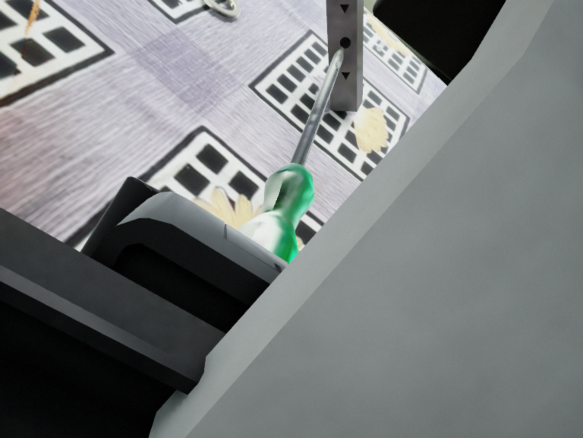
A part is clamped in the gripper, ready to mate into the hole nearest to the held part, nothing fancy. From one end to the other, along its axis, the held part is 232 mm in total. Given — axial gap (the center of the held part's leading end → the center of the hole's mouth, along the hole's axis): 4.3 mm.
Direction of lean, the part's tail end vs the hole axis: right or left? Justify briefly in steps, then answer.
Leading end at (341, 48)
50 mm back along its center line: (328, 79)
If it were straight, that would be at (319, 74)
The difference has a component of 8.9 px right
At about 1.69 px/mm, that's 8.9 / 1.69 = 5.3 mm
Its tail end leans asin(5.3 / 50) = 6° that way, so its leading end points left
=> Right
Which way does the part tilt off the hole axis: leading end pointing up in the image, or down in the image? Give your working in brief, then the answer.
Leading end at (341, 48)
50 mm back along its center line: (328, 79)
If it were straight, that would be at (319, 74)
The difference has a component of 3.9 px down in the image
At about 1.73 px/mm, that's 3.9 / 1.73 = 2.3 mm
Its tail end leans asin(2.3 / 50) = 3° that way, so its leading end points up in the image
=> Up
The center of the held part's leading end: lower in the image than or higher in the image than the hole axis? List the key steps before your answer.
Leading end at (341, 48), hole at (345, 42)
Gap along the axis ≈ 4.3 mm
Pushed straight in, it lands at (343, 46)
Its miss has a component of 4.2 px down in the image
Scale that way ≈ 1.57 px/mm
Offset = 4.2 / 1.57 = 2.7 mm
=> Lower
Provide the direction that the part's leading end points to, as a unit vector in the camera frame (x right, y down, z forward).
[0.24, -0.65, 0.72]
